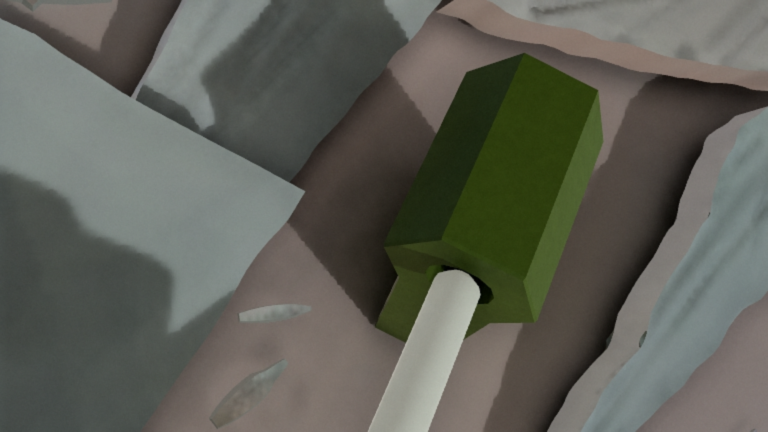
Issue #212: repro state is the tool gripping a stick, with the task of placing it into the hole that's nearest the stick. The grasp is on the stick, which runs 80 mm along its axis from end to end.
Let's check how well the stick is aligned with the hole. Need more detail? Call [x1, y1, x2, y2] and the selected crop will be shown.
[300, 102, 630, 432]
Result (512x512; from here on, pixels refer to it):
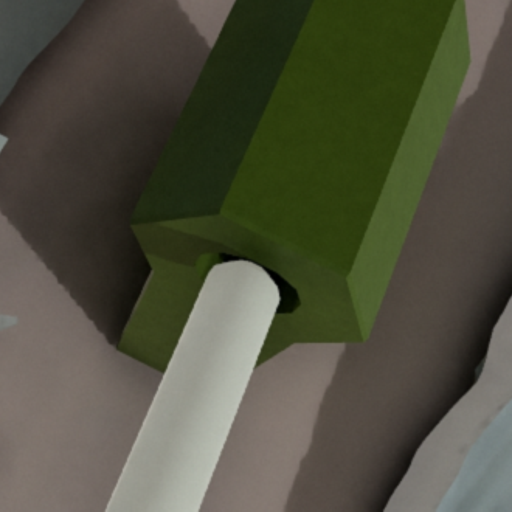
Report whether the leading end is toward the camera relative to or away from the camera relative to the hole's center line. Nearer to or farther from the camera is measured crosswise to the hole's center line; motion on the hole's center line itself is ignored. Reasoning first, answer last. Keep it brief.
Leading end at (248, 274), hole at (247, 283)
Gap along the axis ≈ 0.6 mm
Pushed straight in, it lands at (251, 269)
Its miss has a component of 15.3 px toward the camera
Scale that way ≈ 4.33 px/mm
Offset = 15.3 / 4.33 = 3.5 mm
Answer: Toward
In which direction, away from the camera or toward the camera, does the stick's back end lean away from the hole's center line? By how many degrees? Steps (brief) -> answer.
If it were straight, the stick would be seen about 66° from end-on
It's seen about 56° from end-on
Its back end leans 66 - 56 = 10° toward the camera, so its leading end points away from the camera
Answer: Toward, 10°
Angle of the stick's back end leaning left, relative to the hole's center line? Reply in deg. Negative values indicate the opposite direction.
-1
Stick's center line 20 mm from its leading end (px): (173, 457)
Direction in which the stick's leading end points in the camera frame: [0.37, -0.72, 0.59]
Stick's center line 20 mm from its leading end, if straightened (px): (165, 470)
